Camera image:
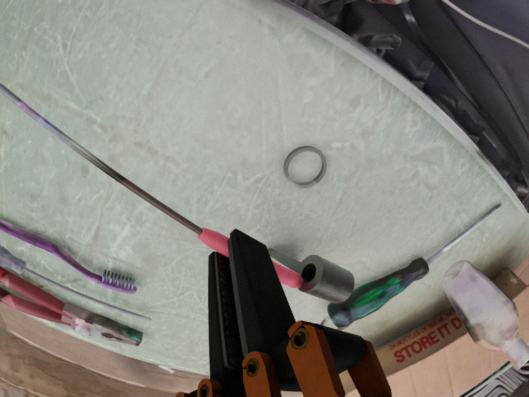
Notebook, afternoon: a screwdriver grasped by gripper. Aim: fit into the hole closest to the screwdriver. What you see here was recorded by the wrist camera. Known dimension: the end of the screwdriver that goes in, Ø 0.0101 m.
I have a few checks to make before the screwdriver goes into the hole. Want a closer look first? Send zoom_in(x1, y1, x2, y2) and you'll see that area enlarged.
zoom_in(250, 240, 350, 340)
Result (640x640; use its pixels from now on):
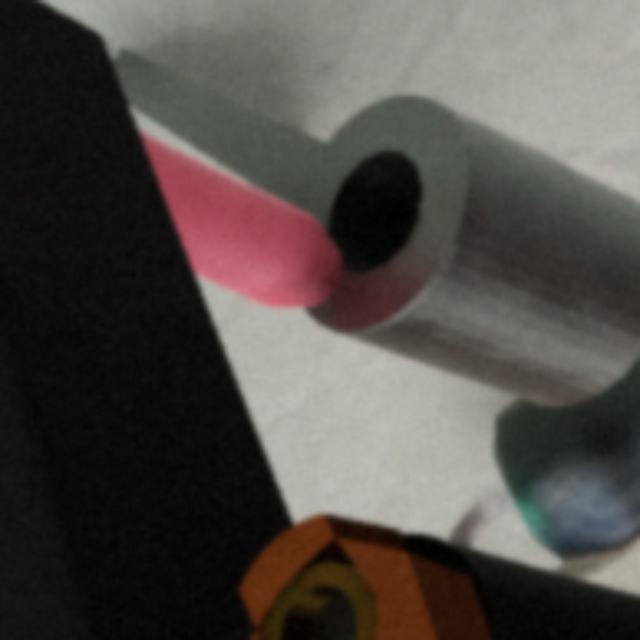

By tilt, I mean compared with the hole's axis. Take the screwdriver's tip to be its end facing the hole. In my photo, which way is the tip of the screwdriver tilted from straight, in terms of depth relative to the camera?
Away from the camera

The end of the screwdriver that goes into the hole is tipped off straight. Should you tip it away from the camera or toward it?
toward

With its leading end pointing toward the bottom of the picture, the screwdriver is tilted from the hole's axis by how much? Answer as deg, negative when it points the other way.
+4

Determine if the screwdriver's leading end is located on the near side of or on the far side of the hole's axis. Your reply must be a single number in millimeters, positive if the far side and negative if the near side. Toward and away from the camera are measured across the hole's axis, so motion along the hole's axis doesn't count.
+3.3

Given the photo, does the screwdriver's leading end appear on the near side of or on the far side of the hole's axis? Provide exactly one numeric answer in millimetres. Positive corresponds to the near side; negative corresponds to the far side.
-3.3

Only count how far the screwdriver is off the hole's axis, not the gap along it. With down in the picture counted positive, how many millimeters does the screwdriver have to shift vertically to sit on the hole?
-7.8 mm

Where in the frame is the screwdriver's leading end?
[314, 273]

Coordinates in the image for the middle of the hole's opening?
[373, 211]

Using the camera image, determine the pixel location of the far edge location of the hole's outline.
[335, 196]

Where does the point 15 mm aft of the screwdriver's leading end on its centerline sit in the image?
[211, 221]

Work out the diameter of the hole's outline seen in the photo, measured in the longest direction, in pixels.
132 px

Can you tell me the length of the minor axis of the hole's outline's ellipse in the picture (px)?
83 px

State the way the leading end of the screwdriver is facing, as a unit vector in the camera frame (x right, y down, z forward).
[0.71, 0.51, 0.48]

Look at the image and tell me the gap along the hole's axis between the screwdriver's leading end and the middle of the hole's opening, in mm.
1.0 mm

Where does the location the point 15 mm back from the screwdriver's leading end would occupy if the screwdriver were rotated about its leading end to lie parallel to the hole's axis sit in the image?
[199, 227]
